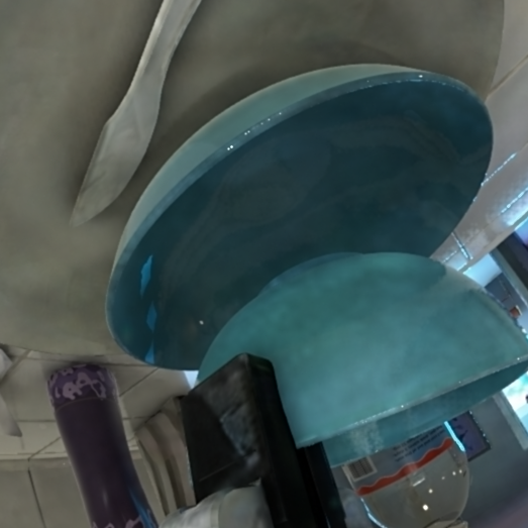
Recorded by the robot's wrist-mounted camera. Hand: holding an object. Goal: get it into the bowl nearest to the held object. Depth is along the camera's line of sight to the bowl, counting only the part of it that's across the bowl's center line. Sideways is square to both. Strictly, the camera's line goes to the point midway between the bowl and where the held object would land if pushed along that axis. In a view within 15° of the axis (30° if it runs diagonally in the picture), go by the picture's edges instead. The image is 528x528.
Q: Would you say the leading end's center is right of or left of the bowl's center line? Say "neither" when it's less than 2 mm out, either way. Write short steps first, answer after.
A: Leading end at [316, 290], bowl at [326, 263]
Gap along the axis ≈ 7.1 mm
Pushed straight in, it lands at [306, 273]
Its miss has a component of 21.6 px left
Scale that way ≈ 3.0 px/mm
Offset = 21.6 / 3.0 = 7.2 mm
Final answer: left
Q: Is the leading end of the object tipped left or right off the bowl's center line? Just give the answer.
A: right
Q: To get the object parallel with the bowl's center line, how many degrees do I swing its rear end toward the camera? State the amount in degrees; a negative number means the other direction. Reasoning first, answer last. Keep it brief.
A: If it were straight, the object would be seen about 69° from end-on
It's seen about 63° from end-on
Its rear end leans 69 - 63 = 6° toward the camera, so its leading end points away from the camera
Final answer: -6
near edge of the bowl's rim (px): [256, 136]
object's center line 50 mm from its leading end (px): [369, 436]
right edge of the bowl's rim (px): [488, 155]
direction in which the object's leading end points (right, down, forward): [-0.22, -0.73, 0.65]
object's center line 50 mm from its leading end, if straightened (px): [395, 425]
